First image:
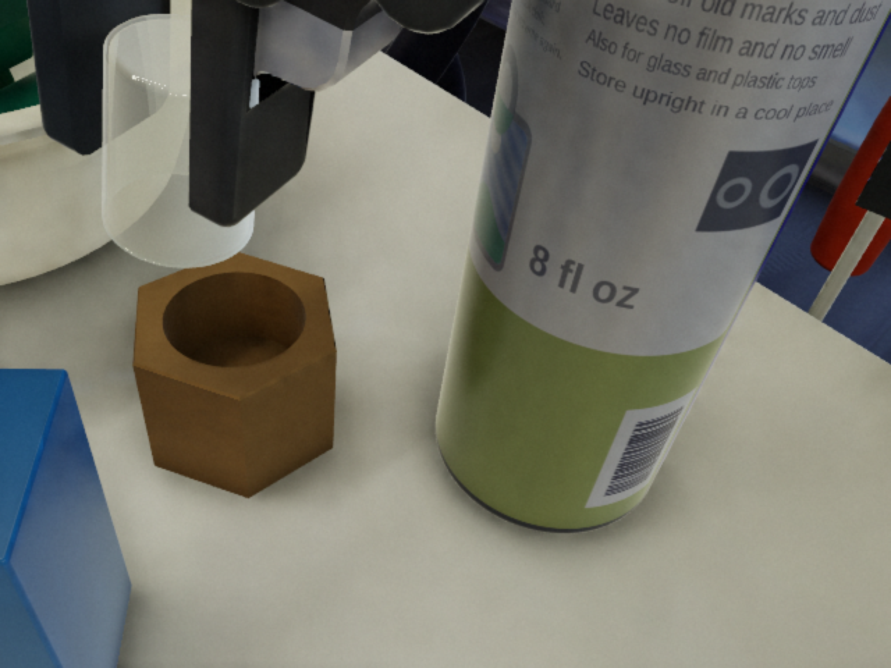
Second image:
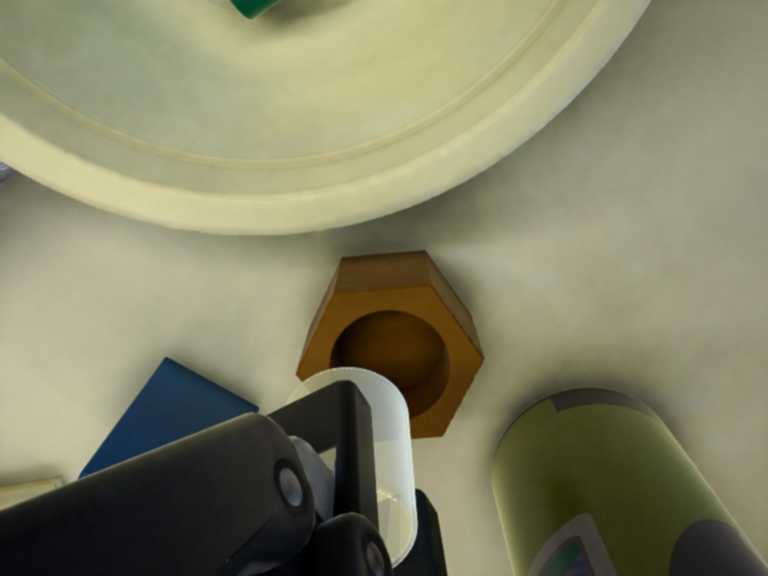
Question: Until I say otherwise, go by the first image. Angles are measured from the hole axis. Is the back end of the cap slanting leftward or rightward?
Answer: It slants rightward.

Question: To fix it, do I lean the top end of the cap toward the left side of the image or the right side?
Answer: Left side

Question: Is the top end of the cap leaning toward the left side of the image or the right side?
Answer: Right side

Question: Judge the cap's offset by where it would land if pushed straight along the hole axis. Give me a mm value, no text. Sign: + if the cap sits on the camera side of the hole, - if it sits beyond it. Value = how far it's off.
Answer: 3

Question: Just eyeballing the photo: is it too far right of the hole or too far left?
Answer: It's too far left.

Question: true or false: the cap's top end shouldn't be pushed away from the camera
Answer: false

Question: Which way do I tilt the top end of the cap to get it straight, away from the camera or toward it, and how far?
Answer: Away from the camera, 6 degrees

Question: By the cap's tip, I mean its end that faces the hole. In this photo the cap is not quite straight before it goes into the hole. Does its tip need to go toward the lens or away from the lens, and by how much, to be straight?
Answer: Toward the lens, 6°
